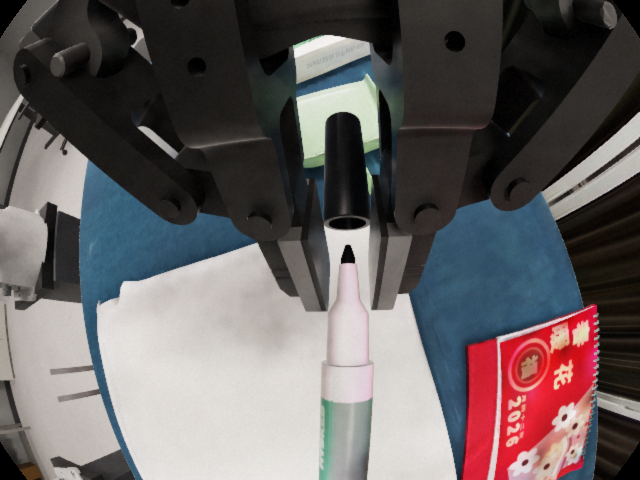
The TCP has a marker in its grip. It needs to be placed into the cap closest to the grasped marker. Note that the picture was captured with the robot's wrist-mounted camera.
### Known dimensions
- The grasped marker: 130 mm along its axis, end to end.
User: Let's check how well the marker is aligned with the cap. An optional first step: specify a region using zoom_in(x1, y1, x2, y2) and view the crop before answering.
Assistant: zoom_in(230, 160, 430, 360)
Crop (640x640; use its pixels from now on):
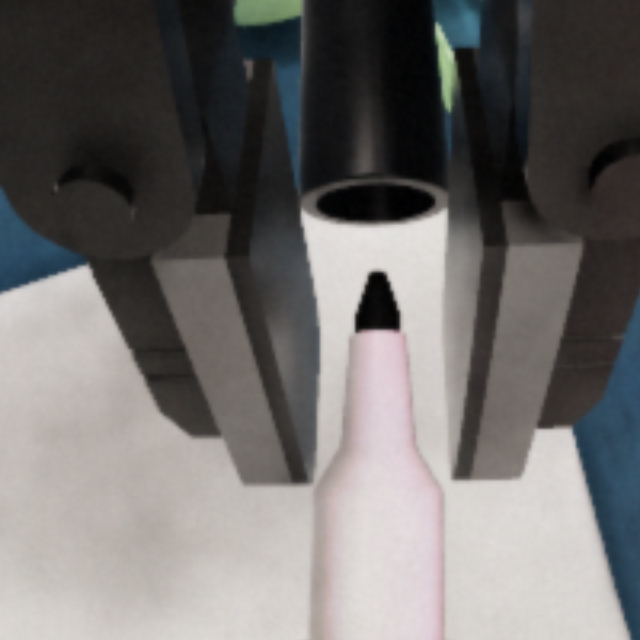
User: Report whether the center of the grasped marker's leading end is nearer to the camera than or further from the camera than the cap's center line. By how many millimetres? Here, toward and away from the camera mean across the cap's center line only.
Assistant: 6 mm nearer
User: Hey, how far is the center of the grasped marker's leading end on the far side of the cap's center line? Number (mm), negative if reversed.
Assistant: -6
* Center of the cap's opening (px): (375, 204)
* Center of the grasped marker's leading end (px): (377, 272)
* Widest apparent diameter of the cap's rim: 120 px
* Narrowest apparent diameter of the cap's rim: 39 px
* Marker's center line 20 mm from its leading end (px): (378, 491)
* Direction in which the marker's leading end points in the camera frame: [0.02, -0.96, 0.28]
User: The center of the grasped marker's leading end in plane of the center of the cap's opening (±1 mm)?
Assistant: No
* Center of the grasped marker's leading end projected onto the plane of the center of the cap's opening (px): (374, 183)
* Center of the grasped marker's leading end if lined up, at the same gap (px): (377, 287)
